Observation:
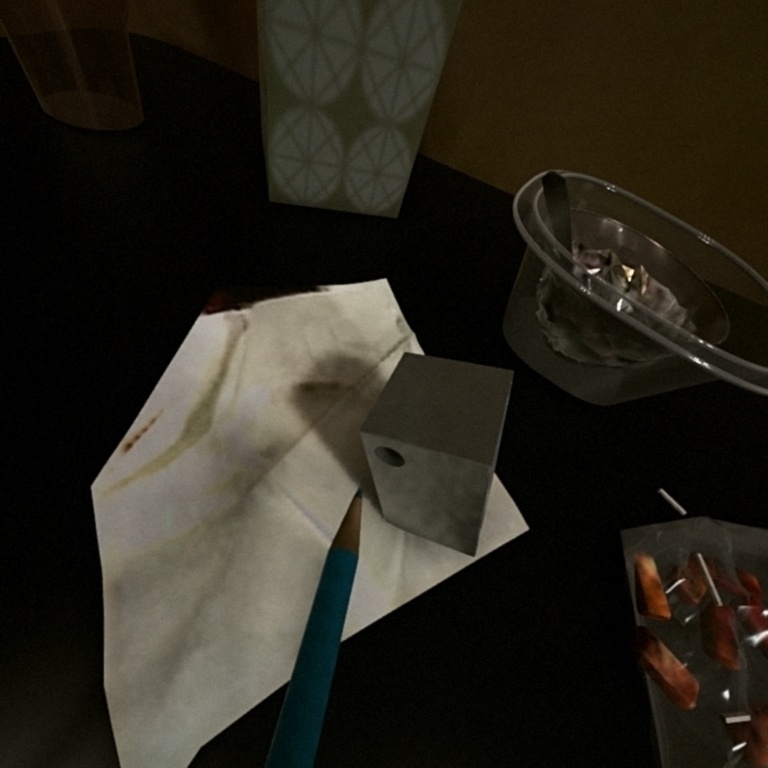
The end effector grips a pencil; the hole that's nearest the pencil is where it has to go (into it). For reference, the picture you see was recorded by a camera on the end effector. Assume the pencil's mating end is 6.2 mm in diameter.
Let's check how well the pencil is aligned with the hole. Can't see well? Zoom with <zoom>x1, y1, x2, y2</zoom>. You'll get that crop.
<zoom>270, 360, 470, 560</zoom>
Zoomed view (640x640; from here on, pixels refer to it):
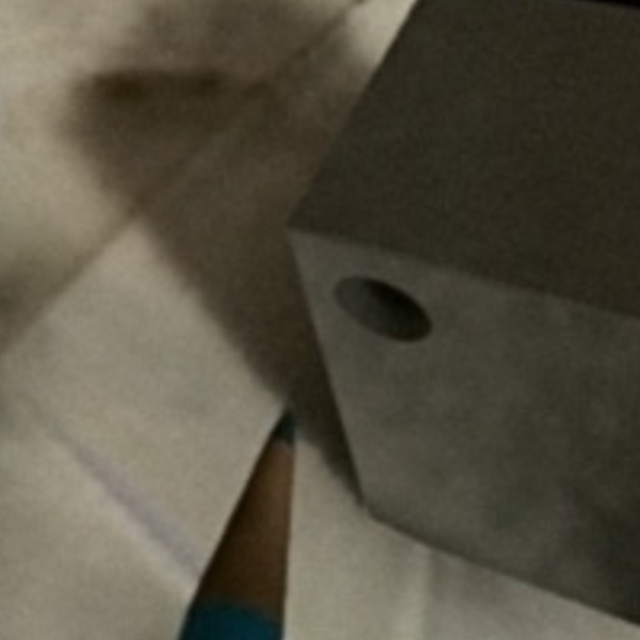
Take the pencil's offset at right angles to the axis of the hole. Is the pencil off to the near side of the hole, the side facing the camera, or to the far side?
near
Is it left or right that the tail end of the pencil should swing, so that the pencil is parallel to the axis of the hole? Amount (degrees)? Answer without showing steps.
Left, 11 degrees
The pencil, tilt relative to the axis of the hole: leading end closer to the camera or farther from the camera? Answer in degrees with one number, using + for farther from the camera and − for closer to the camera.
+11
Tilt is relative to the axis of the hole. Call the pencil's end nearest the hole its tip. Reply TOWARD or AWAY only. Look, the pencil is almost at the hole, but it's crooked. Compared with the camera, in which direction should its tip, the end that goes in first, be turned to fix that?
TOWARD
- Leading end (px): [295, 386]
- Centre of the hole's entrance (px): [382, 310]
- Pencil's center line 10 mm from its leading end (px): [267, 495]
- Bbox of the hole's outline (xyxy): [334, 276, 432, 342]
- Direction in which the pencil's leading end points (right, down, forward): [0.17, -0.63, 0.76]
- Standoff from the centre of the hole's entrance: 11.4 mm
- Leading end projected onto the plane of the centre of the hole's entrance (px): [350, 278]
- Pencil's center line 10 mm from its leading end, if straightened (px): [240, 494]
